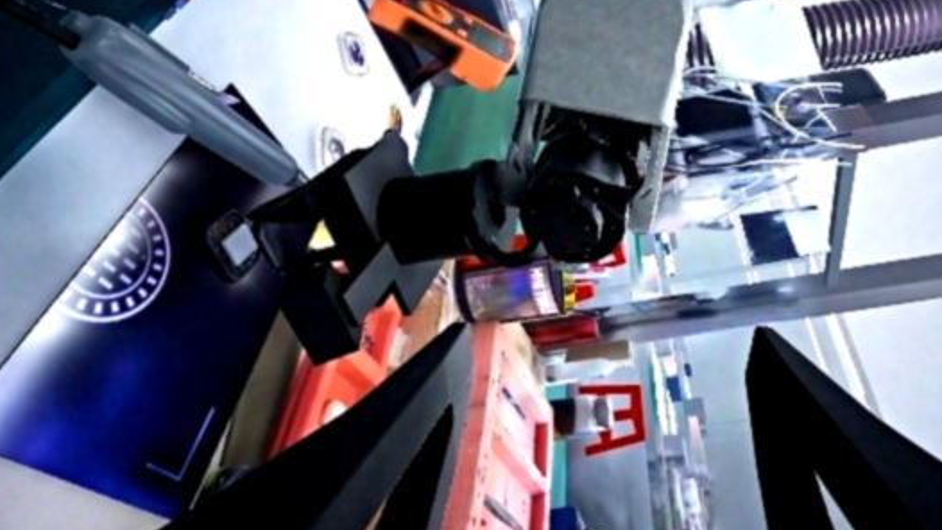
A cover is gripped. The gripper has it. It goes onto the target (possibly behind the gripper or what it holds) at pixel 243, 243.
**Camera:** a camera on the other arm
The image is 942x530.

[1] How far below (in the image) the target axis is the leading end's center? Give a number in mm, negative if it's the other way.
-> 1.4
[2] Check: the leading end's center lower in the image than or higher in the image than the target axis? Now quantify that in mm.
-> 1.4 mm lower
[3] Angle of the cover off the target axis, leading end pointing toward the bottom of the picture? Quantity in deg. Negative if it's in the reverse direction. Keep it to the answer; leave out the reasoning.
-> 2
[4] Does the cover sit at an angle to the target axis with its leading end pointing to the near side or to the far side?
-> Near side
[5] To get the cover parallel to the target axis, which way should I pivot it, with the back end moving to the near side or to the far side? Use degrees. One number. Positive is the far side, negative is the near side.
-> -4
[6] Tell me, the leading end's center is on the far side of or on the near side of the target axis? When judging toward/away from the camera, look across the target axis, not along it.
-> Near side
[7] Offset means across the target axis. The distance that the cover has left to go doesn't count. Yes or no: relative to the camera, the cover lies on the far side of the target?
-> No
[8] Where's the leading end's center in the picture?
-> (275, 239)
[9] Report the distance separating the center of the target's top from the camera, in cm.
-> 46.6 cm
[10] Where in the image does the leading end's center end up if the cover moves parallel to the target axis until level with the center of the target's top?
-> (240, 246)
